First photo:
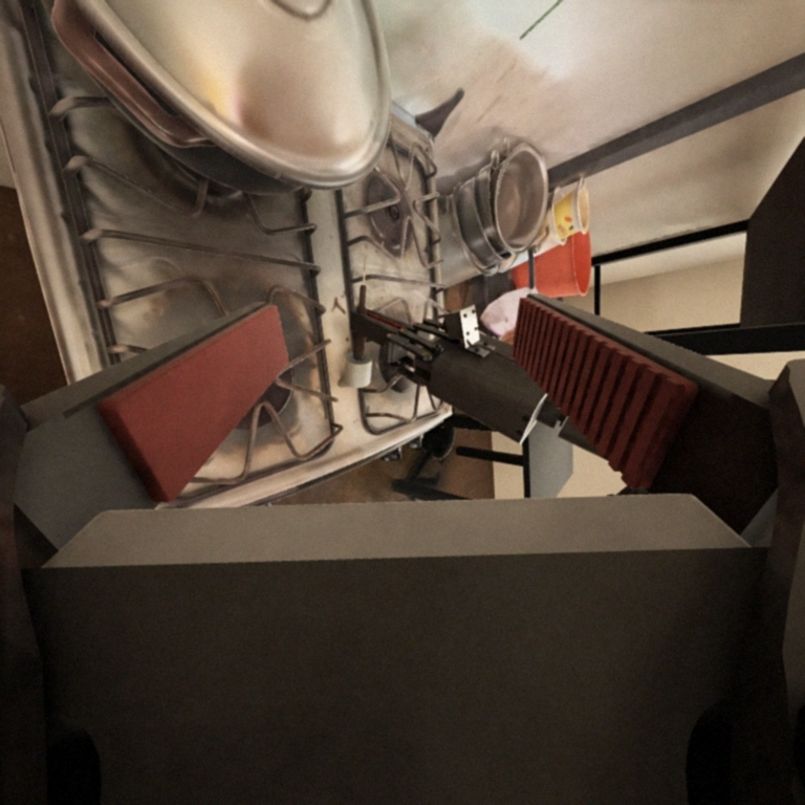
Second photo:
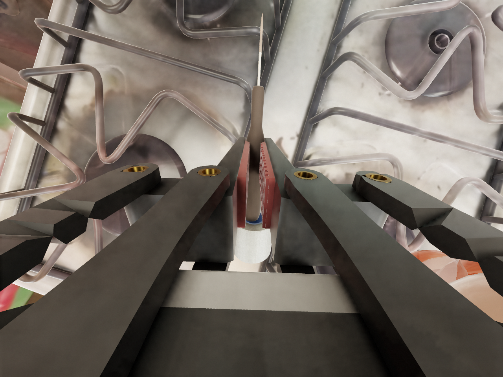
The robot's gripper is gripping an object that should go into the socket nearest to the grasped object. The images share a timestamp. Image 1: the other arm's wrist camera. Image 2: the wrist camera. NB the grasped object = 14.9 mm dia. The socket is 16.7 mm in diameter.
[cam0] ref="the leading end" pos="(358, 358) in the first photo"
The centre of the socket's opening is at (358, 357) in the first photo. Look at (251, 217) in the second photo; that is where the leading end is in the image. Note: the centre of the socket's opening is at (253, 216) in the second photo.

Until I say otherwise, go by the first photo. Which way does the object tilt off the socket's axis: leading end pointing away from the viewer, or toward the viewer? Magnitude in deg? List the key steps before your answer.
If it were straight, the object would be seen about 60° from end-on
It's seen about 59° from end-on
Its rear end leans 60 - 59 = 1° toward the viewer, so its leading end points away from the viewer
Answer: away, 1 deg
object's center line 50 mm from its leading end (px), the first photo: (360, 322)
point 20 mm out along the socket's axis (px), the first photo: (359, 344)
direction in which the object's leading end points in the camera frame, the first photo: [-0.15, 0.78, 0.61]
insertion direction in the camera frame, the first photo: [-0.14, 0.78, 0.61]
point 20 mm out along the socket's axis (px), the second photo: (254, 196)
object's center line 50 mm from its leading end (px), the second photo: (254, 160)
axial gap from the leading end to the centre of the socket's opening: 0.3 mm
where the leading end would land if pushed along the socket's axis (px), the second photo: (251, 218)
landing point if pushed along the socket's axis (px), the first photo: (358, 358)
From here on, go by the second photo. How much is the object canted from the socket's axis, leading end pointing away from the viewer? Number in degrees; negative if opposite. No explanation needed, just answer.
1
